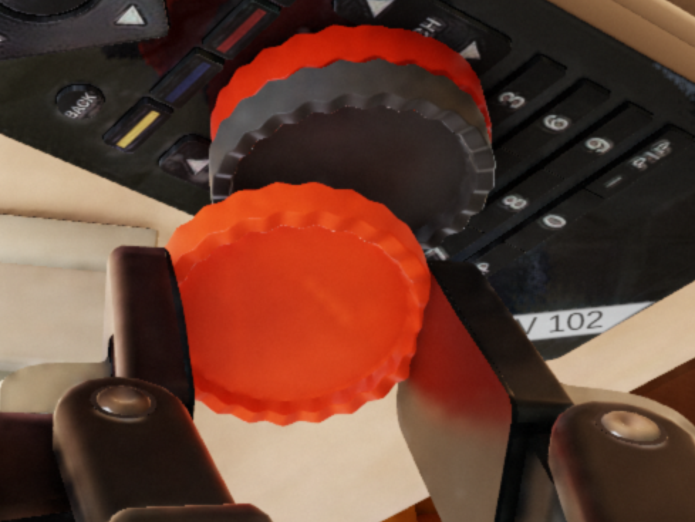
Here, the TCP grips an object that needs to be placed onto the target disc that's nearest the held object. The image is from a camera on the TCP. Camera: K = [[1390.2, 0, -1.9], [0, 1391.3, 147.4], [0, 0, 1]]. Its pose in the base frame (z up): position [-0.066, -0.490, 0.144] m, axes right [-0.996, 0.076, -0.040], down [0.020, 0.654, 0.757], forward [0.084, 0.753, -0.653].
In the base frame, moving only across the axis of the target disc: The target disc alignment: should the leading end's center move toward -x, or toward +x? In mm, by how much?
-x, 7.9 mm
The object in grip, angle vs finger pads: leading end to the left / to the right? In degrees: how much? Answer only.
0°
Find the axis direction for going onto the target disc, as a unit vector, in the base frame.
[0.00, 0.00, -1.00]
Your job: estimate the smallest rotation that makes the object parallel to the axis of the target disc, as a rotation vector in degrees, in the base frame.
[-14, 0, 0]
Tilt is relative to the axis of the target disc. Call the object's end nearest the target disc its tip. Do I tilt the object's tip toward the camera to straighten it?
Yes.
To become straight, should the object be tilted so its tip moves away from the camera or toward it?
It should be tilted so its tip moves toward the camera.
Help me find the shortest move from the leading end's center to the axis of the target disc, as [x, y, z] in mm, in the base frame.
[-7.9, -7.8, 0.0]
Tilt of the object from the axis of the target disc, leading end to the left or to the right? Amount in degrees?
Left, 3°
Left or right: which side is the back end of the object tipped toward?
Right
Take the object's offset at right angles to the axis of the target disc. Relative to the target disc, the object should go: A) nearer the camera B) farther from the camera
A
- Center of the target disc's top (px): [351, 191]
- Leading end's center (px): [285, 290]
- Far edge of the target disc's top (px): [359, 272]
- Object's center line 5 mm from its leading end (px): [290, 319]
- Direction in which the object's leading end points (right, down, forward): [0.05, -0.58, 0.82]
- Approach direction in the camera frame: [0.04, -0.76, 0.65]
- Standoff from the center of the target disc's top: 8.7 mm
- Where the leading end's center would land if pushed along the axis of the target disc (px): [279, 232]
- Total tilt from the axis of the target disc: 14°
